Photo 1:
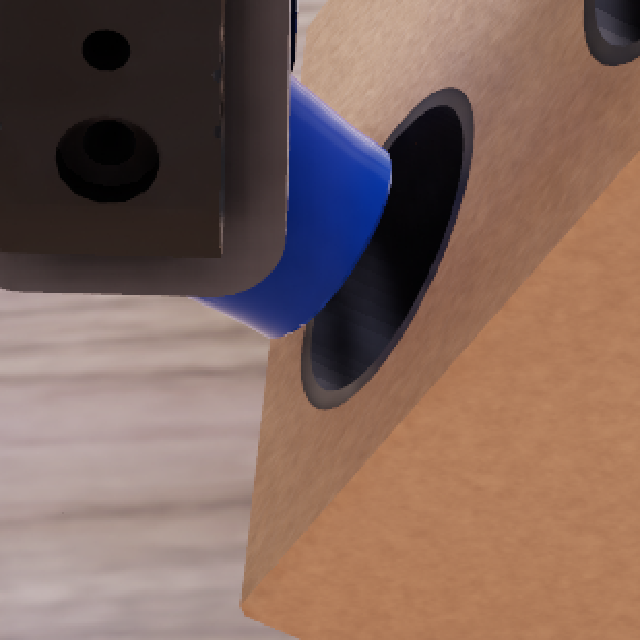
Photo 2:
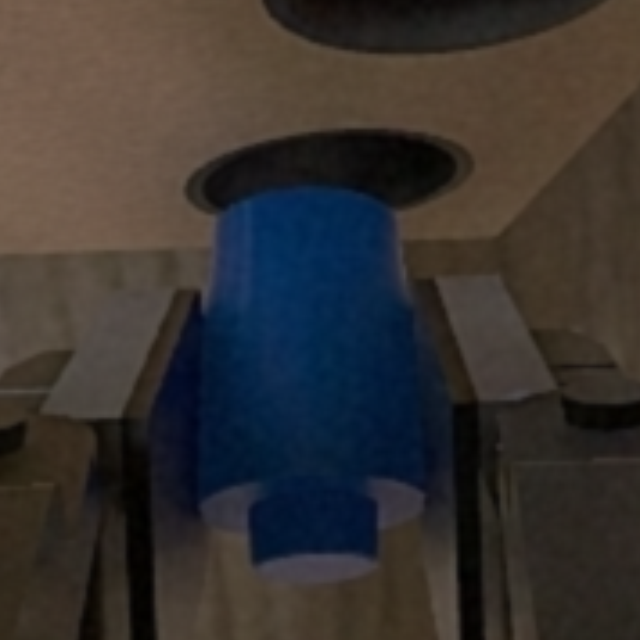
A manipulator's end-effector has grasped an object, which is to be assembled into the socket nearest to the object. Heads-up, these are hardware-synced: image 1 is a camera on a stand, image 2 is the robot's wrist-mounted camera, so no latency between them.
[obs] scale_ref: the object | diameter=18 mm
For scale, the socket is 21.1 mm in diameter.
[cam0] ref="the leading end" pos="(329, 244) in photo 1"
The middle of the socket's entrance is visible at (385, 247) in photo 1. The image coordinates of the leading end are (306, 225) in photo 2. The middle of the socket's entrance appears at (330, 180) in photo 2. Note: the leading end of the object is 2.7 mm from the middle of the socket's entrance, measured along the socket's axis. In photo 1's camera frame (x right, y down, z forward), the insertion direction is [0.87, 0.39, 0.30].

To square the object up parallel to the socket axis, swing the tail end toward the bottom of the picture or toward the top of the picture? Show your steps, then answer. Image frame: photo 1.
Leading end at (329, 244)
10 mm back along its center line: (211, 170)
If it were straight, that would be at (201, 188)
The difference has a component of 20.1 px toward the top of the picture
At about 14.64 px/mm, that's 20.1 / 14.64 = 1.4 mm
Its tail end leans asin(1.4 / 10) = 8° that way, so its leading end points toward the bottom of the picture
=> Down
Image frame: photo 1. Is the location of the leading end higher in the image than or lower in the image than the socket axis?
Lower
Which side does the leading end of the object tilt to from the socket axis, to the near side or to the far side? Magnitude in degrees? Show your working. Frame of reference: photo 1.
If it were straight, the object would be seen about 73° from end-on
It's seen about 72° from end-on
Its tail end leans 73 - 72 = 1° to the near side, so its leading end points to the far side
=> Far side, 1°
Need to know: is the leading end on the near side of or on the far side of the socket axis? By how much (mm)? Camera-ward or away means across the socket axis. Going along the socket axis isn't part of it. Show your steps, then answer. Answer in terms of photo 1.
Photo 1: leading end at (329, 244), socket at (385, 247)
Photo 2: leading end at (306, 225), socket at (330, 180)
Let g be the gap along the axis, d the offset away from photo 1's camera, and s the offset downward in photo 1
s ≈ 1.4 mm
In photo 1 it looks 3.6 mm out along the axis: 0.95 g + 0.31 d = 3.6
In photo 2 it looks -2.3 mm across the axis (right is positive): -0.87 d + 0.49 s = -2.3
Solving: g = 2.7 mm, d = 3.4 mm
=> Far side, 3.4 mm
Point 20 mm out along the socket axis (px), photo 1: (126, 132)
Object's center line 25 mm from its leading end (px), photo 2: (313, 525)
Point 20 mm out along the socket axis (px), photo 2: (353, 422)
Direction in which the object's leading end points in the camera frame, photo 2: [-0.06, -0.85, 0.52]
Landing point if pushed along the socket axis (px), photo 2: (303, 194)
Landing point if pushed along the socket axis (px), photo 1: (363, 259)
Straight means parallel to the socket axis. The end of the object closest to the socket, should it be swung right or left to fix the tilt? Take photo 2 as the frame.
It should be swung left.
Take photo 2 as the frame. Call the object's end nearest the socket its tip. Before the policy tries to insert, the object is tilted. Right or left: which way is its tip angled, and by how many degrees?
Right, 3 degrees
